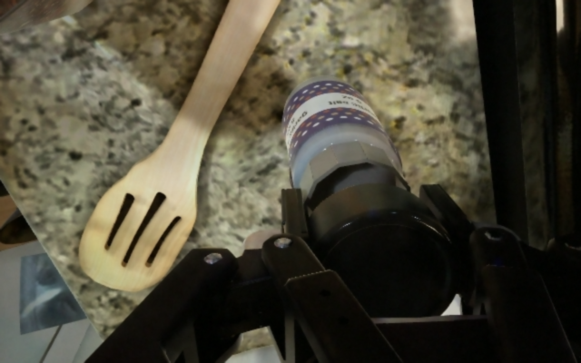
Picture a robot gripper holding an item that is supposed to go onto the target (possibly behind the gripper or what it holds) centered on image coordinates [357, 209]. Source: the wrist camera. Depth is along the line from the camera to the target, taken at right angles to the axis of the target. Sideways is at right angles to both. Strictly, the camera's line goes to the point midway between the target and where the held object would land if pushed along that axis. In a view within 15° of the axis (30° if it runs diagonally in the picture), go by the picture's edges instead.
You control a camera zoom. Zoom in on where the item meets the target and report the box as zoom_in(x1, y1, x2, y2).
zoom_in(290, 100, 490, 300)
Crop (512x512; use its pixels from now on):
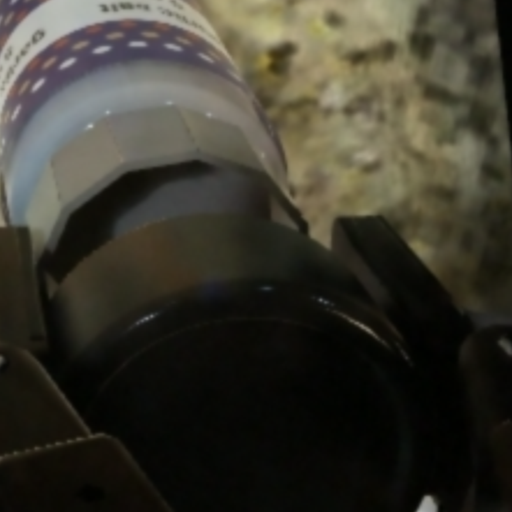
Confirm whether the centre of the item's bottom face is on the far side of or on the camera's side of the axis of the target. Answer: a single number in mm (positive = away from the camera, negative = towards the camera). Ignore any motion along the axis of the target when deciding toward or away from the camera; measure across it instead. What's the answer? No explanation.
3.3
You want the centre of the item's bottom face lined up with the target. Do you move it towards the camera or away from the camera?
towards
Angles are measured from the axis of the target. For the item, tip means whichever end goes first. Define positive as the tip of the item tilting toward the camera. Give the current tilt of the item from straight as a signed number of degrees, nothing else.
-3
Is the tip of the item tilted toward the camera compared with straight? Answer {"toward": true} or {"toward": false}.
{"toward": false}
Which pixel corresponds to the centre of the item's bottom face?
(202,368)
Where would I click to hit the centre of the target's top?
(174,280)
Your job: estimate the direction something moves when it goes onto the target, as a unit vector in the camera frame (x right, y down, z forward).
[-0.05, -0.44, 0.90]
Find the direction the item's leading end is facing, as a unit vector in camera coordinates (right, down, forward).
[-0.04, -0.39, 0.92]
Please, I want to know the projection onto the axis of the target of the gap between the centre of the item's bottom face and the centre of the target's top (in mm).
17.2
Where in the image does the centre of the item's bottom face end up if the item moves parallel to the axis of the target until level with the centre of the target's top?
(177,300)
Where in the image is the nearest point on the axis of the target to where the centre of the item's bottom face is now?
(199,346)
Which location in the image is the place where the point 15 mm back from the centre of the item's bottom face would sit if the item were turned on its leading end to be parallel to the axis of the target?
(228,439)
